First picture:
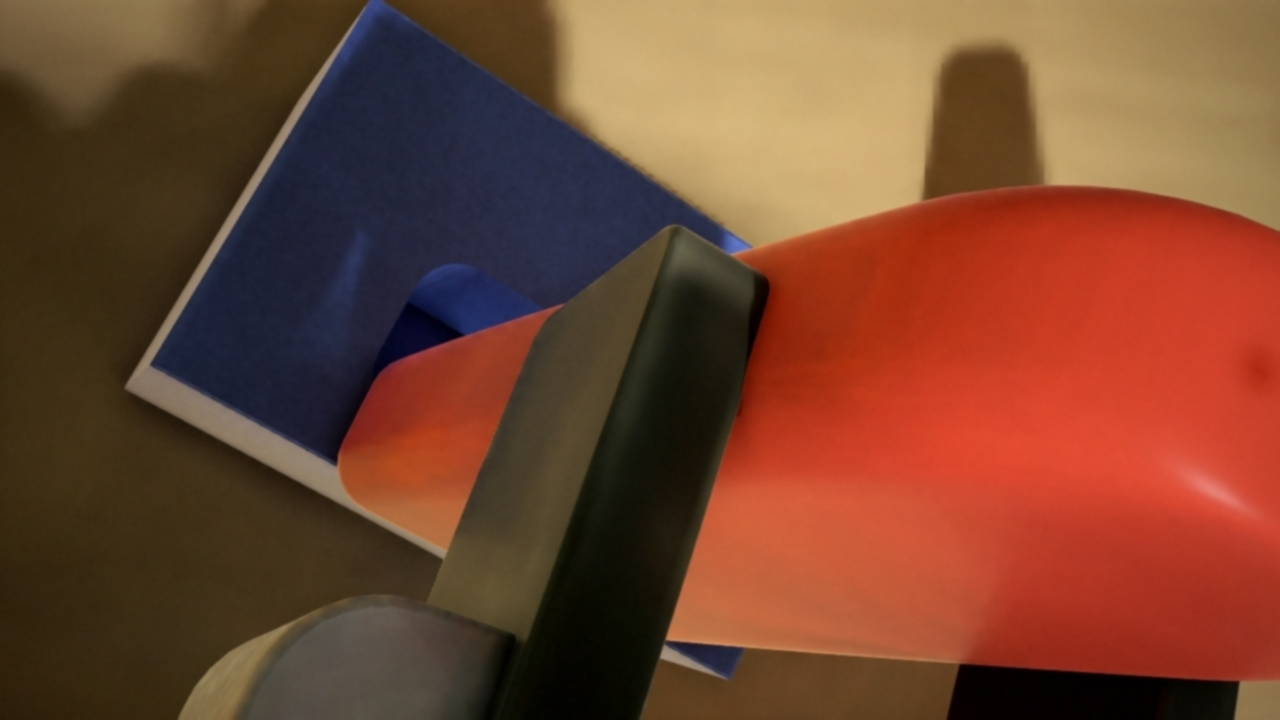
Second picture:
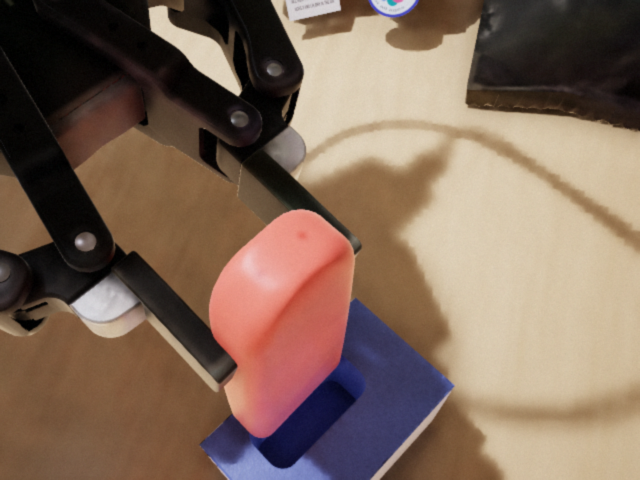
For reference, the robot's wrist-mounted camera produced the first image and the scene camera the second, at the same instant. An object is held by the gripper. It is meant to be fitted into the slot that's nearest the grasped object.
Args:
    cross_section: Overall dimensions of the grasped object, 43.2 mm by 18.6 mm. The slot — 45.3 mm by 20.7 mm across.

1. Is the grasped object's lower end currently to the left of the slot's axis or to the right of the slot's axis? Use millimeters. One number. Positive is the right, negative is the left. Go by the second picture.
-6.6
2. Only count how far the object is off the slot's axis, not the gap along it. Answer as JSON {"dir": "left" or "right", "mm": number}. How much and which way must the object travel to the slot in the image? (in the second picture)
{"dir": "right", "mm": 6.6}
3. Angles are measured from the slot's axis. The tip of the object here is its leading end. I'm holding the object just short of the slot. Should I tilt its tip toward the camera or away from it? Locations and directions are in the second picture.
Toward the camera.
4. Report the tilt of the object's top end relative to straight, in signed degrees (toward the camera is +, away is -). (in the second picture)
+3.9°
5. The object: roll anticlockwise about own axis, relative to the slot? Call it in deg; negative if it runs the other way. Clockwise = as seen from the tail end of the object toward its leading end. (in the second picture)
1.4
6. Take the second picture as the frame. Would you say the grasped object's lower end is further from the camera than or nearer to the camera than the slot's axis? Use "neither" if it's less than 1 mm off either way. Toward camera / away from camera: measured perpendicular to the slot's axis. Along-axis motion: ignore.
further
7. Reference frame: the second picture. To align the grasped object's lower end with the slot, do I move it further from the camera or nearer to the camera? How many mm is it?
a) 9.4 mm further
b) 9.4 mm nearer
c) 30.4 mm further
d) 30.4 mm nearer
b
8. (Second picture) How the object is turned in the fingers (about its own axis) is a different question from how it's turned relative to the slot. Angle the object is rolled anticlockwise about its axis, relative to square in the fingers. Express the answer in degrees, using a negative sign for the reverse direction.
-0.5
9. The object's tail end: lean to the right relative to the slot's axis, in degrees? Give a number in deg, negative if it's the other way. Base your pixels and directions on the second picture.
1.9
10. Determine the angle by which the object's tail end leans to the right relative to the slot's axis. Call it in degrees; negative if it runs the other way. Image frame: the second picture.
1.9
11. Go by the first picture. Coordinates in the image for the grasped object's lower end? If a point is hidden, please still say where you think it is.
(520,499)
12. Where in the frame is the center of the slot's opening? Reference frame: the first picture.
(559,415)
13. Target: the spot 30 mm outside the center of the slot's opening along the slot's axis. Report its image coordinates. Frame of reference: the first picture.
(658,407)
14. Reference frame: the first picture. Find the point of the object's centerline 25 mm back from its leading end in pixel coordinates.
(608,490)
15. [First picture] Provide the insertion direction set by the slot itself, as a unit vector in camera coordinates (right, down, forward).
[-0.39, 0.07, 0.92]
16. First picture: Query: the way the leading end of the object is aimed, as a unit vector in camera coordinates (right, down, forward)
[-0.43, 0.12, 0.89]
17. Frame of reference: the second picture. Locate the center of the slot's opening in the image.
(308,407)
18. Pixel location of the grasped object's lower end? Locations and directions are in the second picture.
(287,381)
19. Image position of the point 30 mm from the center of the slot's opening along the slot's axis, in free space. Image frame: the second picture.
(307,382)
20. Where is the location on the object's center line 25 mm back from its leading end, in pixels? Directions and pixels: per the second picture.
(286,363)
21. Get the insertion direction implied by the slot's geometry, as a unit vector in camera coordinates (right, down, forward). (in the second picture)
[0.00, 0.50, 0.87]
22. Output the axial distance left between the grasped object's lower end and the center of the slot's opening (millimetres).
3.3
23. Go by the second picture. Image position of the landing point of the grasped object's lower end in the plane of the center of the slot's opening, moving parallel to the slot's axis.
(287,384)
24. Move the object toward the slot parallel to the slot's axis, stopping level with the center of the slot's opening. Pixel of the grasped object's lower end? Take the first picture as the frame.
(511,498)
